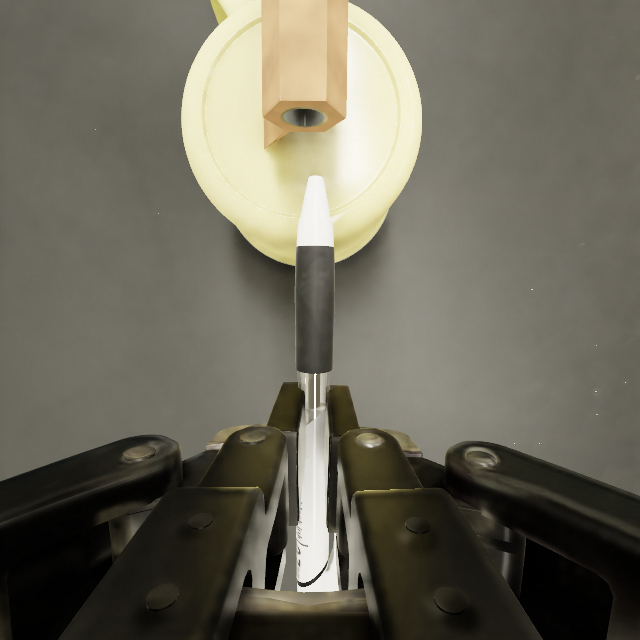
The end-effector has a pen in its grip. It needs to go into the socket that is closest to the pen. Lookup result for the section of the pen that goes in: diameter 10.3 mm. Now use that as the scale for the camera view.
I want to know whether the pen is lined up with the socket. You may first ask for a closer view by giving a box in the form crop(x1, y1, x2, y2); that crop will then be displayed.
crop(190, 80, 470, 360)
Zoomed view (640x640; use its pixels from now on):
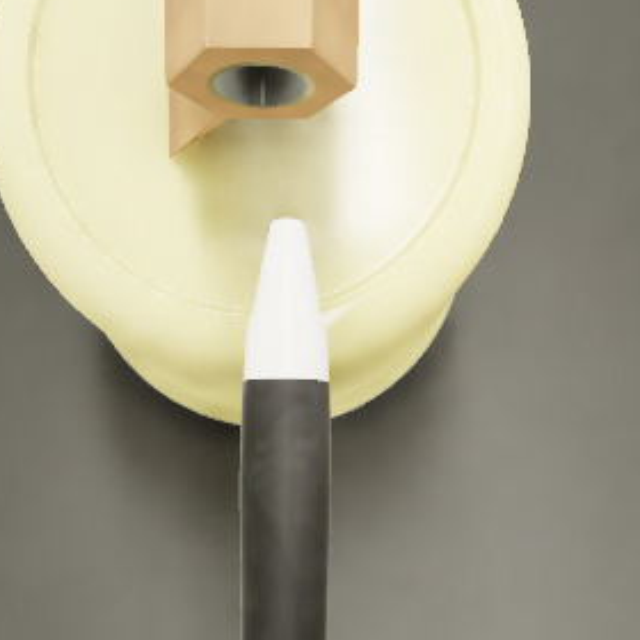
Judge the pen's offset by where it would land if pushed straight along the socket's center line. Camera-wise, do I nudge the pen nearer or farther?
farther
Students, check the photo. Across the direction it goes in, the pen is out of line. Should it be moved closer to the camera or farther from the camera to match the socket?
Farther
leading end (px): (287, 222)
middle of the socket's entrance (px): (261, 86)
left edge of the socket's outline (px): (215, 85)
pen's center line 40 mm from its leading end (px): (284, 556)
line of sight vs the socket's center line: 68 degrees
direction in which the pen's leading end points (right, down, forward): [0.01, -0.99, -0.12]
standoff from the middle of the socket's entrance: 16.6 mm
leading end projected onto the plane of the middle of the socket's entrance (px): (288, 75)
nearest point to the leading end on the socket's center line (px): (260, 229)
